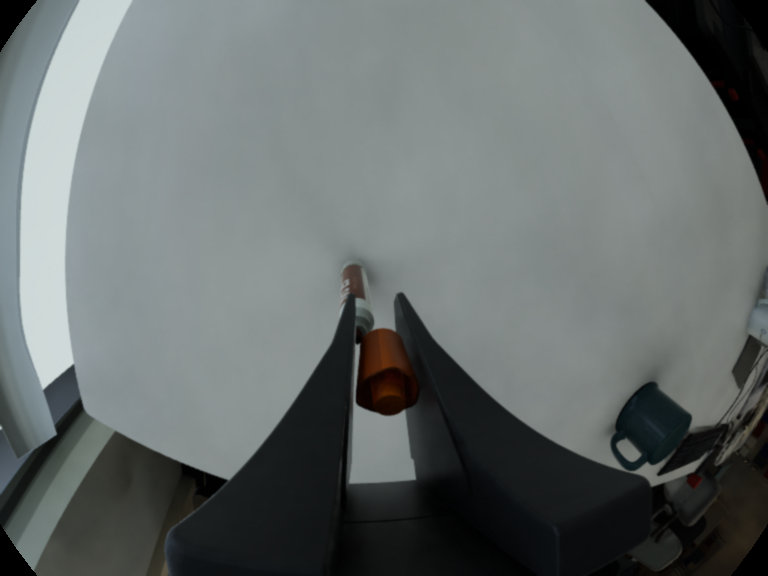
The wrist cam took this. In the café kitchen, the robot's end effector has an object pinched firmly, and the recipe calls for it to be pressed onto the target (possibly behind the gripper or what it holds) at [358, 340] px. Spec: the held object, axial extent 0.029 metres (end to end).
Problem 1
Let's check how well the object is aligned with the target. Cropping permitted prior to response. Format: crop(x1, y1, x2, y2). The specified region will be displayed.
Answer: crop(280, 210, 460, 390)
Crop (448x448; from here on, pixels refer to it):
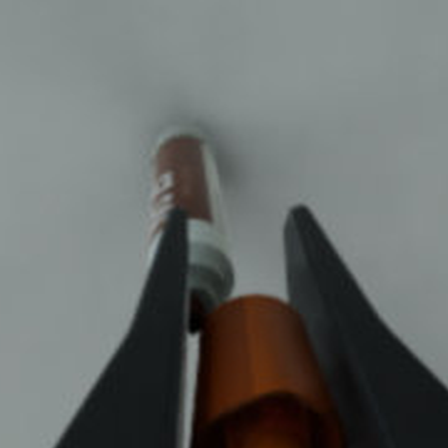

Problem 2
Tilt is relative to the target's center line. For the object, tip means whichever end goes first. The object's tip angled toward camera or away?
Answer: toward

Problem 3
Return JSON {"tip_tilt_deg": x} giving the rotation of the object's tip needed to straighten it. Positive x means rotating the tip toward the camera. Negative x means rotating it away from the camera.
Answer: {"tip_tilt_deg": -8}

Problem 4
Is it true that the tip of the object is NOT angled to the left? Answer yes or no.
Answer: yes

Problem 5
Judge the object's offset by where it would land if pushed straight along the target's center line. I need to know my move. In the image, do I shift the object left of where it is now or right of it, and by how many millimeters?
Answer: Left of it, 8.7 mm

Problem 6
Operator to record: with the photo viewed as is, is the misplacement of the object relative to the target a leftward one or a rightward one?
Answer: Rightward

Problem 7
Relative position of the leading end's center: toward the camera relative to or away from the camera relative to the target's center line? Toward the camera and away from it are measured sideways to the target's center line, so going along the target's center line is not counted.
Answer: toward

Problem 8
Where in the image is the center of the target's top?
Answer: (194, 324)

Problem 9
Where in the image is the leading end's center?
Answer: (253, 337)

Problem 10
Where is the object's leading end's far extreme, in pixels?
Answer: (257, 378)

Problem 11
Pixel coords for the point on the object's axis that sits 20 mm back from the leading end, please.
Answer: (266, 435)

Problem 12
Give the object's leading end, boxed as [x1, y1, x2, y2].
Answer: [199, 293, 306, 378]

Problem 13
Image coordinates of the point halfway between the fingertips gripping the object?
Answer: (232, 216)

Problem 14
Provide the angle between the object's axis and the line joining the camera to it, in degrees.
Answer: 37°

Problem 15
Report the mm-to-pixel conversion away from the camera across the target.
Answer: 5.0

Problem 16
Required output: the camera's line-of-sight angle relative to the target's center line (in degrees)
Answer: 28°

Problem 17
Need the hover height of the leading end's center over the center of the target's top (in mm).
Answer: 24.1 mm

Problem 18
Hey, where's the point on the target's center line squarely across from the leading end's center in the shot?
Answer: (200, 401)

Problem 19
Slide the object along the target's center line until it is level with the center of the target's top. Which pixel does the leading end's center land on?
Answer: (238, 269)
